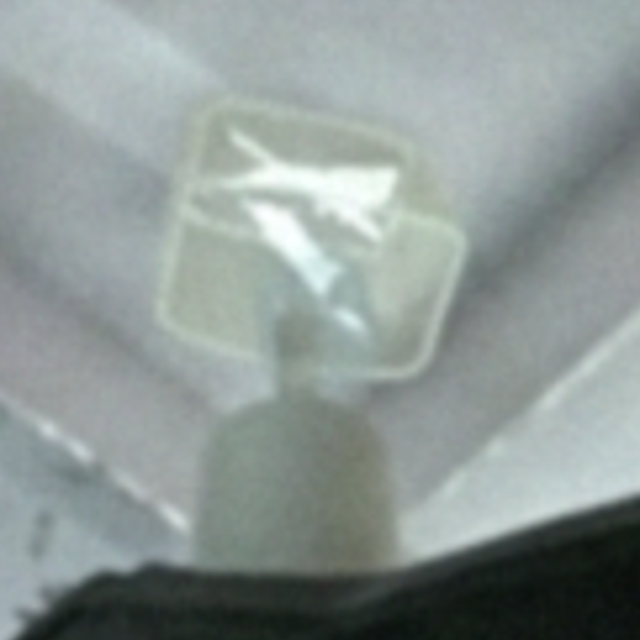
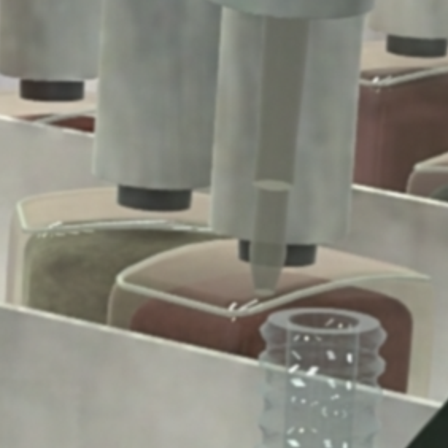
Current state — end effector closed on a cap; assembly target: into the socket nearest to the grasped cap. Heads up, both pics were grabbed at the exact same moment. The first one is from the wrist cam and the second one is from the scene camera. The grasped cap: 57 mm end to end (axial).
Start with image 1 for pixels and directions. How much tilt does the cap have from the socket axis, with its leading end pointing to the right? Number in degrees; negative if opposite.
3
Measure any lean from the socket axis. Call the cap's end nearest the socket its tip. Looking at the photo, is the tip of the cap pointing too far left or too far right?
It's pointing too far right.
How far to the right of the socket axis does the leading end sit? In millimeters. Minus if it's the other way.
-1.5
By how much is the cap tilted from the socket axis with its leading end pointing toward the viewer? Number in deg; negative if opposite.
1
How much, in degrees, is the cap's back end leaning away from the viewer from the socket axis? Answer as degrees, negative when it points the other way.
1
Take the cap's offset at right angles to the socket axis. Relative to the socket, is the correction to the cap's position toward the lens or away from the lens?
Away from the lens
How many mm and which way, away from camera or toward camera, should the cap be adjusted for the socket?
5.9 mm away from the camera.
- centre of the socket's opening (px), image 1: [319, 354]
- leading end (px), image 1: [298, 314]
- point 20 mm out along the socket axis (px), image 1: [332, 463]
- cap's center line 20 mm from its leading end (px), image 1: [296, 430]
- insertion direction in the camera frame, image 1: [0.00, -0.53, 0.85]
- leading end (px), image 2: [264, 292]
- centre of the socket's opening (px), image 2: [323, 320]
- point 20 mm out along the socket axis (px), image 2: [334, 104]
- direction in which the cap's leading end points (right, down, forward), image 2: [-0.08, 0.96, 0.28]
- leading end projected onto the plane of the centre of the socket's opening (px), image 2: [262, 324]
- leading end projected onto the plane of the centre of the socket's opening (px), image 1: [297, 300]
